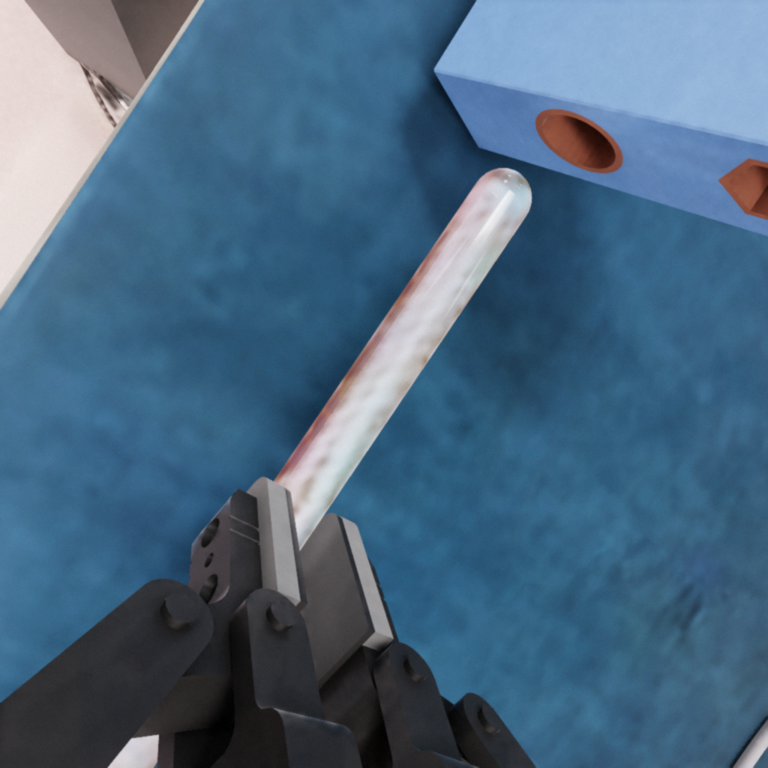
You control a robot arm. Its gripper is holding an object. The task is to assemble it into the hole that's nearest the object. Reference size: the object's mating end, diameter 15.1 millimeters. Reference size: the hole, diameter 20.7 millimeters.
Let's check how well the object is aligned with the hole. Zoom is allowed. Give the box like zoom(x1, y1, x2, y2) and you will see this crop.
zoom(360, 50, 700, 390)
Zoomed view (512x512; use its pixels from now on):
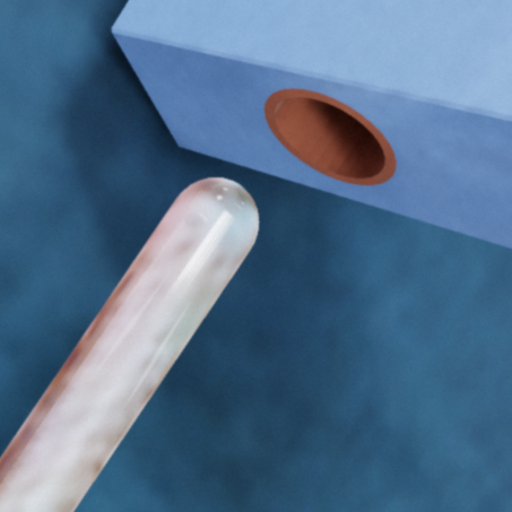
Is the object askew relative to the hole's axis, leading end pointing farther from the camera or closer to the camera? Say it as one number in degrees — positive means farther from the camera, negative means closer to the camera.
5
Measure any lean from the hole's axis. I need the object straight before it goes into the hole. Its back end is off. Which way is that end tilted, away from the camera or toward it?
Toward the camera.
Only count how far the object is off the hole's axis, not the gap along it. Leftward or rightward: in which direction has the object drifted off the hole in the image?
Leftward
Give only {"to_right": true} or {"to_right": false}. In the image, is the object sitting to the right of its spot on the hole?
{"to_right": false}
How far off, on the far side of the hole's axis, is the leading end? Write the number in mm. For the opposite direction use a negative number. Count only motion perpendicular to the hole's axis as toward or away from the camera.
-1.3
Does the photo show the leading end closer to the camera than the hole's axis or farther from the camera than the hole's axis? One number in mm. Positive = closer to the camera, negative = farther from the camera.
1.3
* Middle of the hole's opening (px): [328, 139]
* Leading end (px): [237, 188]
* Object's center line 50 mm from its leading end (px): [71, 433]
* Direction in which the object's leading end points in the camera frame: [0.56, -0.83, 0.02]
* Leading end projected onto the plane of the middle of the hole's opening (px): [287, 109]
